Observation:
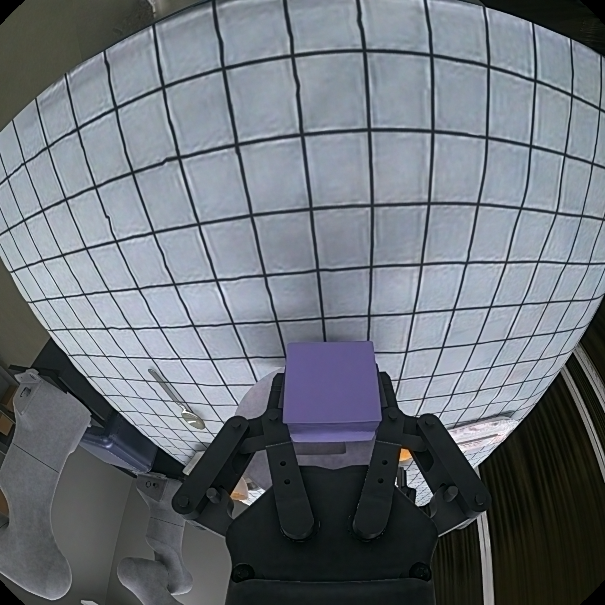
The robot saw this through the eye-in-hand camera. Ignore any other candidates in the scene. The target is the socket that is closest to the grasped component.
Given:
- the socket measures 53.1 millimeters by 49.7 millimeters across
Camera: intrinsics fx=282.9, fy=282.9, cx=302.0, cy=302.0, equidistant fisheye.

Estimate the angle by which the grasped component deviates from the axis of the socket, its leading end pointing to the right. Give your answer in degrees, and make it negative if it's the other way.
-2

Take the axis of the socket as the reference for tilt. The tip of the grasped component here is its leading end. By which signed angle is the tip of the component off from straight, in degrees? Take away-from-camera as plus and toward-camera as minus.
+11°

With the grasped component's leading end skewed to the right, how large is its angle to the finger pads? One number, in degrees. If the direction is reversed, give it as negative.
0

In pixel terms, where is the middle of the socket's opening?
(308, 423)

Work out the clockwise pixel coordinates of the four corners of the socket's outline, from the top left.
(275, 395), (343, 392), (346, 453), (268, 454)

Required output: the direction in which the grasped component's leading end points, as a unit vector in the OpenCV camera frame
[0.08, 0.64, 0.76]

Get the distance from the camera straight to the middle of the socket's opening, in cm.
20.8 cm

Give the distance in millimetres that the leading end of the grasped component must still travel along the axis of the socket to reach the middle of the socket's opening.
15.7 mm

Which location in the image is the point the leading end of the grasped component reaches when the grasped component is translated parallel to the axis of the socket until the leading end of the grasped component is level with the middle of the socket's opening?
(333, 419)

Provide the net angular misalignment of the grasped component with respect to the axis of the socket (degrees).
11 degrees
